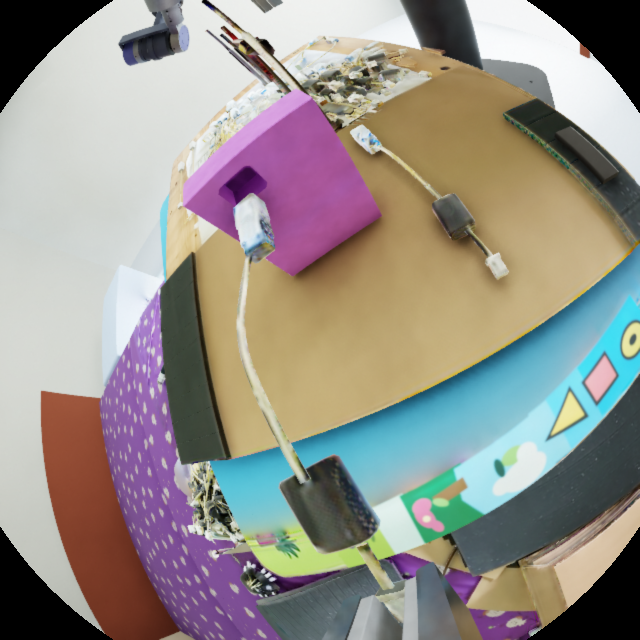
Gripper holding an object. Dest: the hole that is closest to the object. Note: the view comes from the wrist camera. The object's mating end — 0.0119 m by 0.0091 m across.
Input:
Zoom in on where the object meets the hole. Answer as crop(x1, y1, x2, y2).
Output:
crop(180, 160, 320, 300)
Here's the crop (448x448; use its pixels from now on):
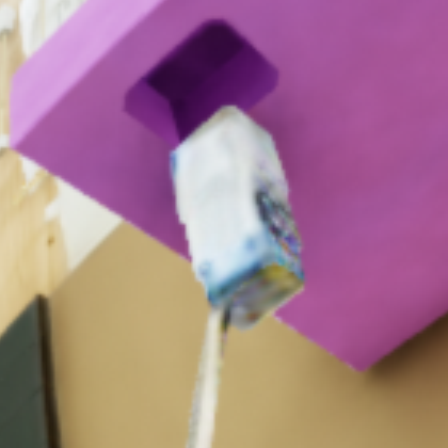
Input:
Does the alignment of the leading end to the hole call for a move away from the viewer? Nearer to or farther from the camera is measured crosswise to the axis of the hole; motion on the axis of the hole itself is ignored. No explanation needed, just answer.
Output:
no
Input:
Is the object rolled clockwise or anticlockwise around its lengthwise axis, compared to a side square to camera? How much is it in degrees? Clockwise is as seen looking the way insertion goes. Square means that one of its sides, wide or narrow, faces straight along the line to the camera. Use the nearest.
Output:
30° anticlockwise
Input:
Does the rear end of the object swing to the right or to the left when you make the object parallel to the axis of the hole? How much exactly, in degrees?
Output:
1° right
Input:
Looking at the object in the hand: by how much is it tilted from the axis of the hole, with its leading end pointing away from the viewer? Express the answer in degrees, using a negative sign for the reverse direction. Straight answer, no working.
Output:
1
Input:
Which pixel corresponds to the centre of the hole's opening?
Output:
(201, 89)
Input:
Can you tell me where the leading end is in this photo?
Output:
(218, 145)
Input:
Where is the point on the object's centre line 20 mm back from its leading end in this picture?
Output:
(246, 238)
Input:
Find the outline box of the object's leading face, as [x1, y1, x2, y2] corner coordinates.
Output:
[164, 97, 273, 190]
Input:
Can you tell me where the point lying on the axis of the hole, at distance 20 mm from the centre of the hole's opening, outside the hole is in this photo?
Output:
(229, 174)
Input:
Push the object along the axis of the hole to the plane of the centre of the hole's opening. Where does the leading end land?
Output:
(211, 122)
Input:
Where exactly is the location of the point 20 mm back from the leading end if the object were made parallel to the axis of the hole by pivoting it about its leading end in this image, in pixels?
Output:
(250, 240)
